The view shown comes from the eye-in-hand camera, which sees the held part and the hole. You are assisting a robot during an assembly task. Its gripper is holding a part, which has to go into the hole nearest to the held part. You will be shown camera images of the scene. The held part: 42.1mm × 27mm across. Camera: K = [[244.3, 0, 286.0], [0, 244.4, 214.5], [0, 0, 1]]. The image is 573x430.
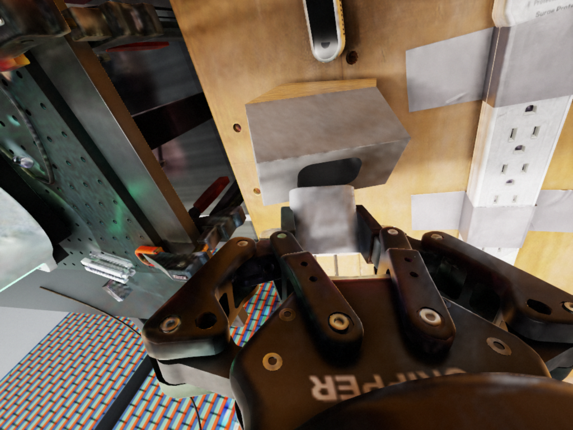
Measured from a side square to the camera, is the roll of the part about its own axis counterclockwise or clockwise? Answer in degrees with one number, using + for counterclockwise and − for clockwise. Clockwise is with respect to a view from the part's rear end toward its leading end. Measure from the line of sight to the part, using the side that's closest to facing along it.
-4
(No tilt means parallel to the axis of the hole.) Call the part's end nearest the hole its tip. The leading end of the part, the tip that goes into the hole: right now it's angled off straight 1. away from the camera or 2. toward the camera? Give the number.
2
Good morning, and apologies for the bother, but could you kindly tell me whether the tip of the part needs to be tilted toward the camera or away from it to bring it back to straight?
Away
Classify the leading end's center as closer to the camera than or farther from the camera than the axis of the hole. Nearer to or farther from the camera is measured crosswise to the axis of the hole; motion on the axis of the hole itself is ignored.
farther
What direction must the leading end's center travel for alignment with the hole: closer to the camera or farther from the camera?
closer
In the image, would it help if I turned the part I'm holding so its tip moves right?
No
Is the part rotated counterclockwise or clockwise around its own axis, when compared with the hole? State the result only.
counterclockwise
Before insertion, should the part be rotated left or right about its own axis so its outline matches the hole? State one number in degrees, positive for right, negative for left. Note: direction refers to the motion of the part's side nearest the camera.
+6
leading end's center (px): [320, 192]
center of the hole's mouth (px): [328, 175]
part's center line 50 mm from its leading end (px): [325, 268]
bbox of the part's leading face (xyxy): [289, 184, 354, 199]
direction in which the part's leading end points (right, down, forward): [-0.03, -0.97, 0.22]
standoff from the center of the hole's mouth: 8 mm
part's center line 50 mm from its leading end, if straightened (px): [345, 262]
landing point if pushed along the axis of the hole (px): [317, 183]
